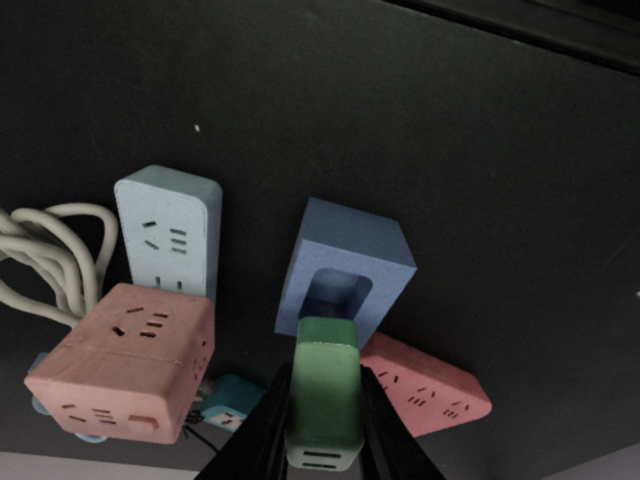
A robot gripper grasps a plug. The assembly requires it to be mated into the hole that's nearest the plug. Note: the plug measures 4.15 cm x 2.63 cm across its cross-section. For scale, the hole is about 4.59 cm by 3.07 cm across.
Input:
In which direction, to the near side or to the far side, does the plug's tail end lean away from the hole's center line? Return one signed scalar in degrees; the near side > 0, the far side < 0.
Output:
-4
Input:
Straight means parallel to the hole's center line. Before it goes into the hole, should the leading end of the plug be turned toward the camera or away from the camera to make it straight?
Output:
away
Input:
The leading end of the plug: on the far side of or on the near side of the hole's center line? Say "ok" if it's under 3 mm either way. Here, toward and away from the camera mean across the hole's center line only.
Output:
far side
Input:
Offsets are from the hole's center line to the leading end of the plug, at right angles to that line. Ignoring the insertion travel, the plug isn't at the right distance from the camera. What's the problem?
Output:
It's too far from the camera.
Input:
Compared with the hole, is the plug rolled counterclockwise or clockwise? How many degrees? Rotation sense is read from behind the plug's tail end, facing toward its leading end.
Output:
13 degrees counterclockwise
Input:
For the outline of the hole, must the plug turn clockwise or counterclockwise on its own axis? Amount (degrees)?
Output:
13 degrees clockwise
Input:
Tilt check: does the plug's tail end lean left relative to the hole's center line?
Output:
yes
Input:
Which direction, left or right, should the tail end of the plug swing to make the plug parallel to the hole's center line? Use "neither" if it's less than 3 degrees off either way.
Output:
neither
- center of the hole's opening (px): (333, 302)
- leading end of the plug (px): (327, 312)
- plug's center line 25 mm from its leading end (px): (325, 358)
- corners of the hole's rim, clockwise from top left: (317, 264), (377, 279), (345, 332), (295, 322)
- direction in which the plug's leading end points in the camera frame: [0.06, -0.64, 0.77]
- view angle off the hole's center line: 49 degrees
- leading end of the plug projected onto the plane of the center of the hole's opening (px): (327, 308)
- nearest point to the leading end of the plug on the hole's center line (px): (333, 306)
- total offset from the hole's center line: 5.8 mm
